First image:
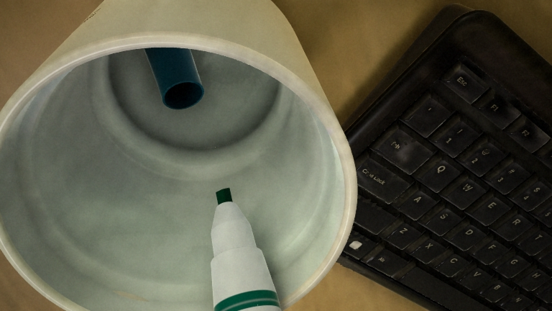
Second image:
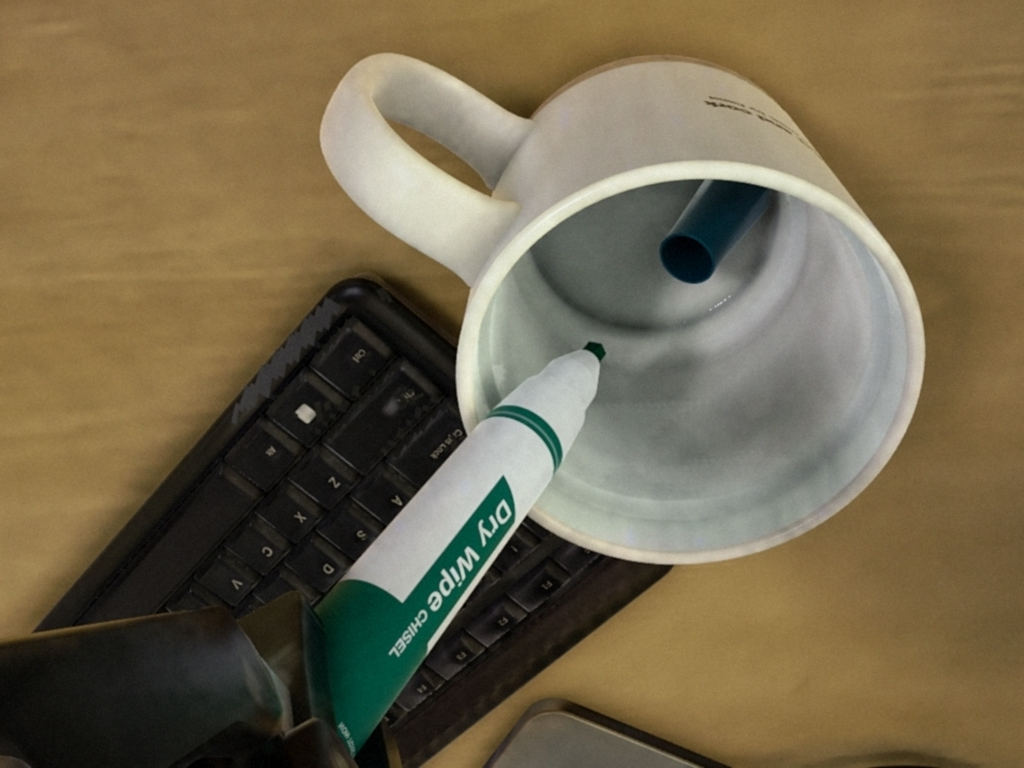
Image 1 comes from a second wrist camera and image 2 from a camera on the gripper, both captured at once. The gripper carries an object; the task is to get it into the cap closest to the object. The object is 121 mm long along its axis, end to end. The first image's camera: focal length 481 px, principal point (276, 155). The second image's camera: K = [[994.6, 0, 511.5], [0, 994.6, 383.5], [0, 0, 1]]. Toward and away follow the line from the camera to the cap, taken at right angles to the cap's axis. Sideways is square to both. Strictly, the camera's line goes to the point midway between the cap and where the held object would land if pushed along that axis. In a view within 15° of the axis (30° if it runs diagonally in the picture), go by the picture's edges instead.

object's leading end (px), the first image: (223, 187)
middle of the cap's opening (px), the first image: (183, 95)
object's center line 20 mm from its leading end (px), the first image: (235, 244)
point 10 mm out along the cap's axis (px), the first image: (191, 118)
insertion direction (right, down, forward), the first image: [-0.35, -0.80, 0.48]
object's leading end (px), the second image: (596, 345)
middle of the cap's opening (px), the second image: (686, 259)
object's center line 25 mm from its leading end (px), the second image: (547, 406)
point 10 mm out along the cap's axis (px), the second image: (669, 282)
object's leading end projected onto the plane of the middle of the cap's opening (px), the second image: (661, 261)
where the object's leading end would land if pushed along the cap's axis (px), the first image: (193, 105)
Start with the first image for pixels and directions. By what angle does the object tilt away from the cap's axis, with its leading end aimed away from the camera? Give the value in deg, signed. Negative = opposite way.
4.0
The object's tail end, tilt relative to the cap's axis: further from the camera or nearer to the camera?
nearer
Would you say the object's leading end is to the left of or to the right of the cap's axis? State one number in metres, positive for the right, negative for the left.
0.002
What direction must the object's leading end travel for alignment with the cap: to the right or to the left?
left
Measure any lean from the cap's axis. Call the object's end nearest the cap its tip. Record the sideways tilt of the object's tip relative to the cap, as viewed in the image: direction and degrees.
Right, 6.8°
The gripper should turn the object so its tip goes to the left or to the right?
So the tip goes to the left.
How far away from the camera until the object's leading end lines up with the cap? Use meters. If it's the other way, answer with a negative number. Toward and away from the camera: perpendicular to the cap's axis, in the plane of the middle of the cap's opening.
-0.007
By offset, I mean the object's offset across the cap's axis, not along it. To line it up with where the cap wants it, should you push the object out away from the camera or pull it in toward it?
Pull in
